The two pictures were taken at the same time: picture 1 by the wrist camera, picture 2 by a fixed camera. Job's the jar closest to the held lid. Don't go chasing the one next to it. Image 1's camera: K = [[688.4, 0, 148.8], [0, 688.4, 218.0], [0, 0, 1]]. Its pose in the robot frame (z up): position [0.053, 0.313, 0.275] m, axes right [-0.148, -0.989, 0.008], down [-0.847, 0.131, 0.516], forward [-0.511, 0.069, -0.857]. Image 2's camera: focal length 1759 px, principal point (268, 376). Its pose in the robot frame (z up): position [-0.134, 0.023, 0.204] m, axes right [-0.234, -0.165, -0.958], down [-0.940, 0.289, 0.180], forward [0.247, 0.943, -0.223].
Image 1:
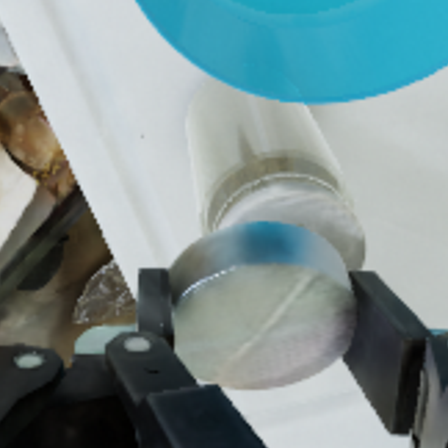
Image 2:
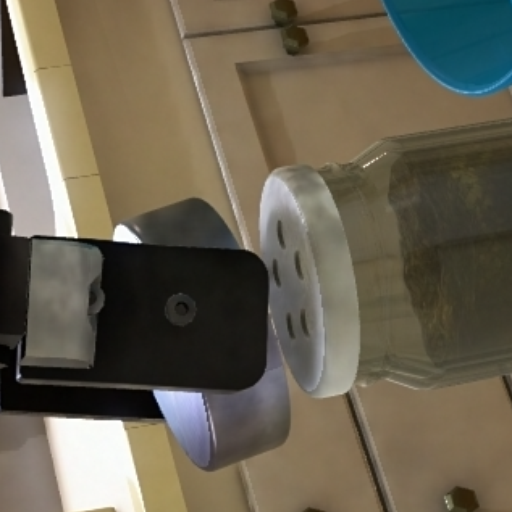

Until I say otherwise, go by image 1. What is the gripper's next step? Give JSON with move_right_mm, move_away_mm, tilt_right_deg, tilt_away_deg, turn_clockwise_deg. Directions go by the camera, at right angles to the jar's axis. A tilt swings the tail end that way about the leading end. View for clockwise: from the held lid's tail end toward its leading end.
{"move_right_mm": 10.5, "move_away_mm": 0.1, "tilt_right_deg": 2, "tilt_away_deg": -9, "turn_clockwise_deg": 0}
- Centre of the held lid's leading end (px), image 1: (253, 289)
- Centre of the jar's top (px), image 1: (290, 260)
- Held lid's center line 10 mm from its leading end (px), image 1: (258, 320)
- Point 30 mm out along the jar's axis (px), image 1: (315, 340)
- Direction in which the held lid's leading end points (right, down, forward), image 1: [-0.01, -0.65, 0.76]
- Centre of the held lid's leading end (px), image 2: (237, 321)
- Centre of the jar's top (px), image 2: (290, 284)
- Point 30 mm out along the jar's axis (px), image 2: (112, 315)
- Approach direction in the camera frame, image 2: [0.96, -0.18, 0.22]
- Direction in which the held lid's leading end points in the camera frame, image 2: [0.91, -0.33, 0.24]
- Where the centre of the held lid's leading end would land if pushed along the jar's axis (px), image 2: (281, 313)
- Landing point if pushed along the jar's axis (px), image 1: (249, 270)
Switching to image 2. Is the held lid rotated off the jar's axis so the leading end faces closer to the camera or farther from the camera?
Farther
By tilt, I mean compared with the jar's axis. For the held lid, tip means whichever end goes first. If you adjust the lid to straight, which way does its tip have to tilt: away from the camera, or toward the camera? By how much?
Toward the camera, 2 degrees
